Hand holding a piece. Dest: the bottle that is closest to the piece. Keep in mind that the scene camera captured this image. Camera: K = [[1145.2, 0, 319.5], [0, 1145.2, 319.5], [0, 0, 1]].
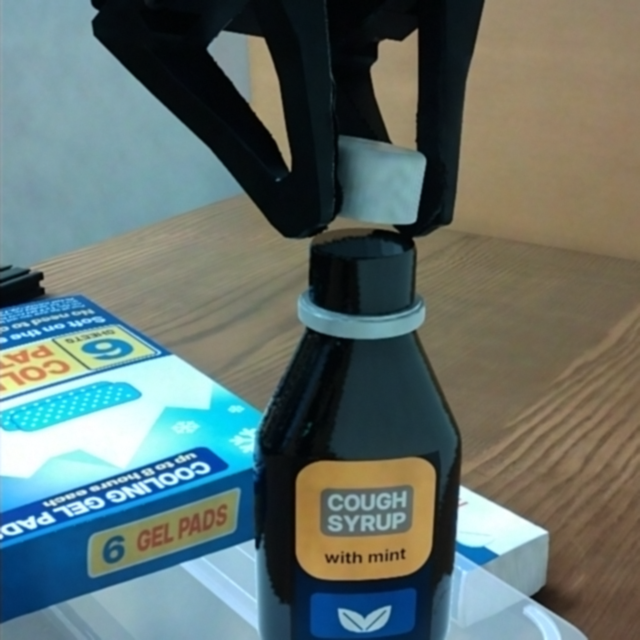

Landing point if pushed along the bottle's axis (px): [350, 236]
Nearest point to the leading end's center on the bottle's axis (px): [364, 214]
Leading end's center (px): [351, 209]
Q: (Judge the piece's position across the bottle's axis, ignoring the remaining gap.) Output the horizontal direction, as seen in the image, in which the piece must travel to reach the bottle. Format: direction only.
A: right
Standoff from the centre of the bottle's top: 6 mm
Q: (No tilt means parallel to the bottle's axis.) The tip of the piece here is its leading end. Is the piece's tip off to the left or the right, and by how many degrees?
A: The left, 9°
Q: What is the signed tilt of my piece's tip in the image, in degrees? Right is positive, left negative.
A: -9°
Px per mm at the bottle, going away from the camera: 1.2
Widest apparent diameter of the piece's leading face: 130 px
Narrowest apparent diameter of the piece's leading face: 18 px
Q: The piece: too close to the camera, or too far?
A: Too far
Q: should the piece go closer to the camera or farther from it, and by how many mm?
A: closer to the camera, 4 mm
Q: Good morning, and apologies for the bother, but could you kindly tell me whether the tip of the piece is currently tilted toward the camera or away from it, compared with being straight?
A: Toward
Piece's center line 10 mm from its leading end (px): [359, 167]
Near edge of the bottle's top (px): [363, 257]
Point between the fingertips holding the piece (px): [374, 235]
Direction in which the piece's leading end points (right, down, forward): [-0.17, 0.96, 0.24]
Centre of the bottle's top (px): [363, 241]
